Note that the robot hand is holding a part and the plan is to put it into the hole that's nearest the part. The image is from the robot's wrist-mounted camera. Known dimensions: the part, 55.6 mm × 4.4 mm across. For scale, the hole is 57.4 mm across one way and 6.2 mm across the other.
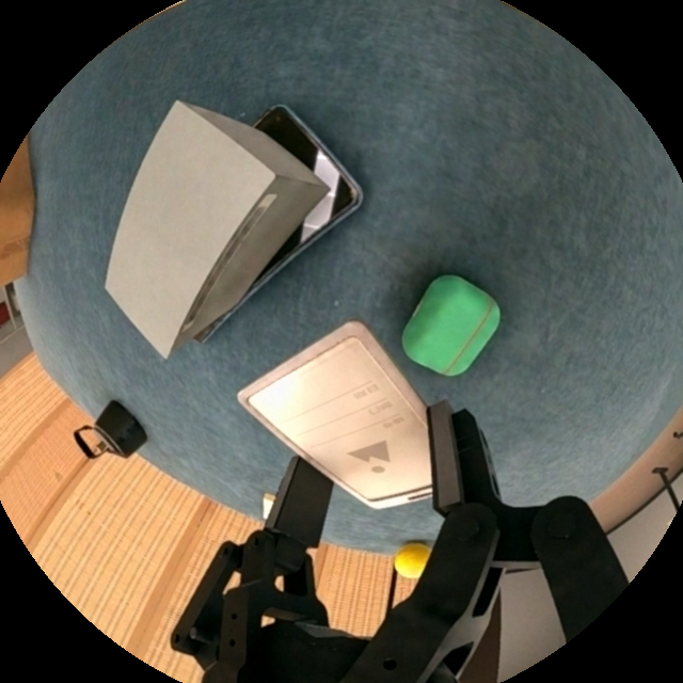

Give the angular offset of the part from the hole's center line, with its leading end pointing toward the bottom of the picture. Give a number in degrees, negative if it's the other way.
-5

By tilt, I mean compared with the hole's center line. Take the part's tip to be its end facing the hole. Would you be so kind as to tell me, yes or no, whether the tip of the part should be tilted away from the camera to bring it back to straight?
Yes

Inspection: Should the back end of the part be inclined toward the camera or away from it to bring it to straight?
The back end should be inclined 6° toward the camera.

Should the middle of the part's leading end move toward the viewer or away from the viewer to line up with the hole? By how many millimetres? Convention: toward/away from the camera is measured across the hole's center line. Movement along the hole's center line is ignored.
Away, 11 mm

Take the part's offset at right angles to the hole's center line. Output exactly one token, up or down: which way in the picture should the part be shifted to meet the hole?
up

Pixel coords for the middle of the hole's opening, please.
(217, 272)

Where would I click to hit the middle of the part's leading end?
(284, 362)

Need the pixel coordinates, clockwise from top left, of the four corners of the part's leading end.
(240, 389), (355, 313), (353, 320), (234, 396)

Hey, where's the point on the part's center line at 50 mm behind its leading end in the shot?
(375, 452)

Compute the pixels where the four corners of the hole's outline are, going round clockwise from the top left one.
(258, 206), (268, 206), (194, 319), (185, 326)

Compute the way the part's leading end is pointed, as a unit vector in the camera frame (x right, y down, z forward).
[-0.61, -0.73, -0.31]

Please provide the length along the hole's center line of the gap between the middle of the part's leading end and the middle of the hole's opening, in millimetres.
37 mm

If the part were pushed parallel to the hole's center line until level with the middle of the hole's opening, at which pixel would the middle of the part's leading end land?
(197, 279)
